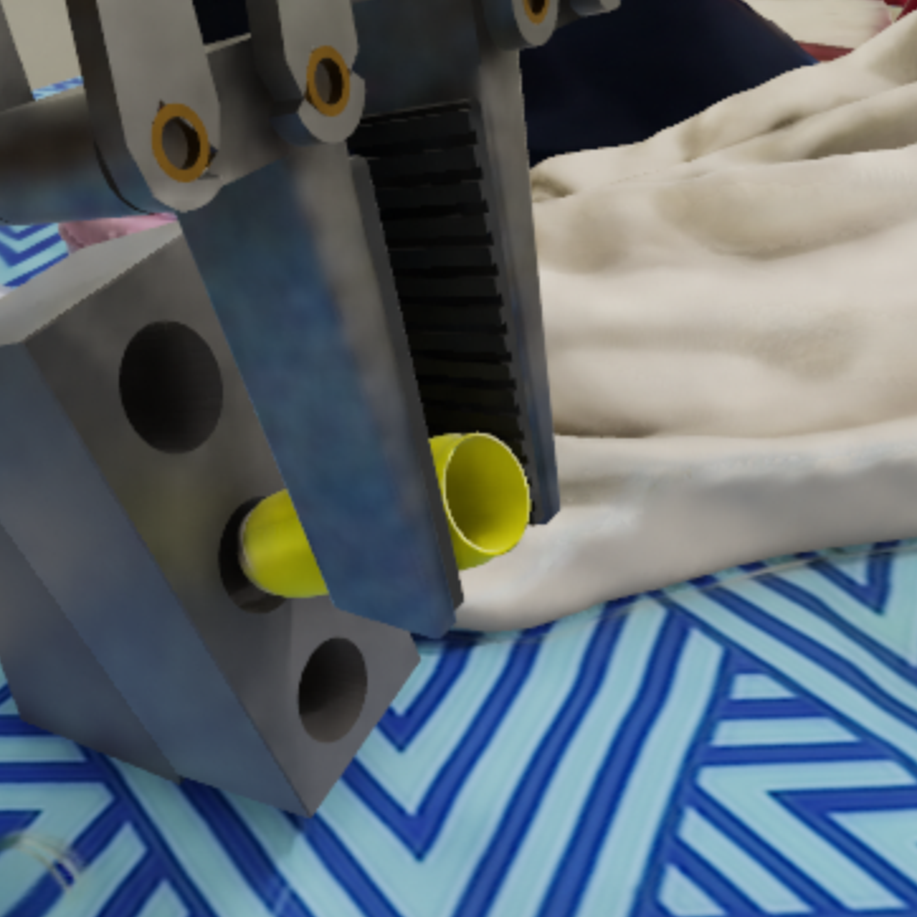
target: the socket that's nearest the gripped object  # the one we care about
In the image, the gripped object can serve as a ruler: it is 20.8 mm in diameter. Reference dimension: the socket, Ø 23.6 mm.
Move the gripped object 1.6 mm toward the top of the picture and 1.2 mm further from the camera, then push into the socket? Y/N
No. That move goes the wrong way. Swing the gripped object's back end 10° toward the bottom of the picture and 14° further from the camera, pivoting on its leading end. Move the gripped object 1.6 mm toward the bottom of the picture and 1.2 mm further from the camera. Then push it straight in.
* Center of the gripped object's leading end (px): (277, 548)
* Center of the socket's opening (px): (262, 555)
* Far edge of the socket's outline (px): (302, 558)
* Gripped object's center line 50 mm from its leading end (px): (452, 503)
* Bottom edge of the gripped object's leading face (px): (277, 594)
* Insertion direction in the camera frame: [-0.76, -0.06, 0.65]
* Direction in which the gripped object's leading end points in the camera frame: [-0.59, 0.12, 0.80]
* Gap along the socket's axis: 5.0 mm
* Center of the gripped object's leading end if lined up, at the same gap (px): (280, 556)
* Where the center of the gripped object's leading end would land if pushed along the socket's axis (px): (259, 547)
